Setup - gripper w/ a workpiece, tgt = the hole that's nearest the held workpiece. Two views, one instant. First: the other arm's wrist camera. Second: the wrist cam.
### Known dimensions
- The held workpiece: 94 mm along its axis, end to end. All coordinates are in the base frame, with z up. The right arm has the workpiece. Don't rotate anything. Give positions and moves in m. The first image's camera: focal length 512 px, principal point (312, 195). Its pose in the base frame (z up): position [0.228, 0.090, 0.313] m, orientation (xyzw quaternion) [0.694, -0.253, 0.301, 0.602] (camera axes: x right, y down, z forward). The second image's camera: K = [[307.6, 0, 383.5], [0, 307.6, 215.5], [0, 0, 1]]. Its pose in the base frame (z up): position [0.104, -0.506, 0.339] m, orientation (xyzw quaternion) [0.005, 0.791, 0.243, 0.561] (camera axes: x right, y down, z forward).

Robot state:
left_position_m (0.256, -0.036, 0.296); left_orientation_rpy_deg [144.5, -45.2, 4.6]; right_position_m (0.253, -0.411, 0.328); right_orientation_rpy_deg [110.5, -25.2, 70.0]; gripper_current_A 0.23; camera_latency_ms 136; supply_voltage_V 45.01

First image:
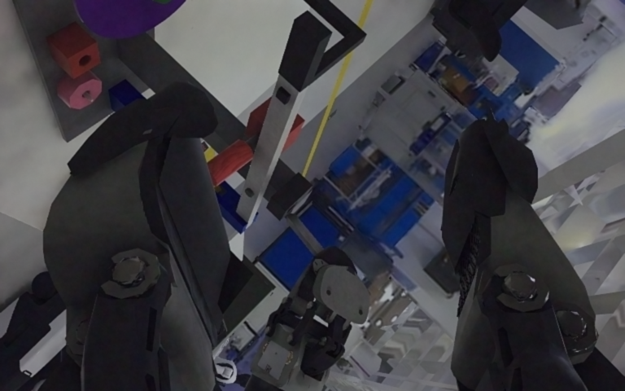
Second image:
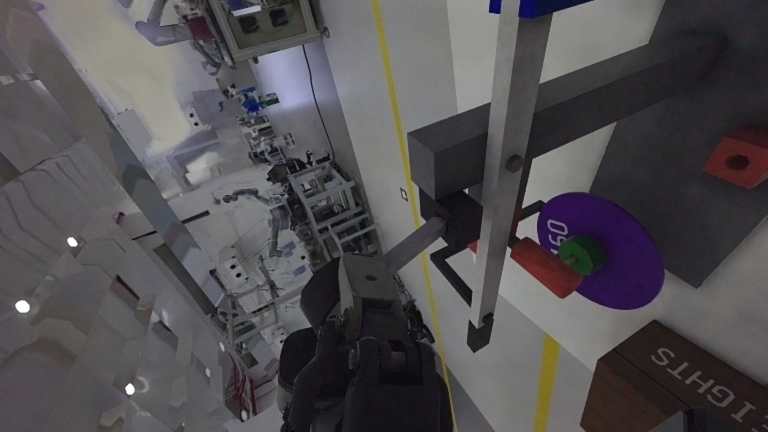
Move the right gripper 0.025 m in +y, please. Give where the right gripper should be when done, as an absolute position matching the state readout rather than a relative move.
(0.253, -0.386, 0.328)

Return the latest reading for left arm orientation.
[144.5, -45.2, 4.6]
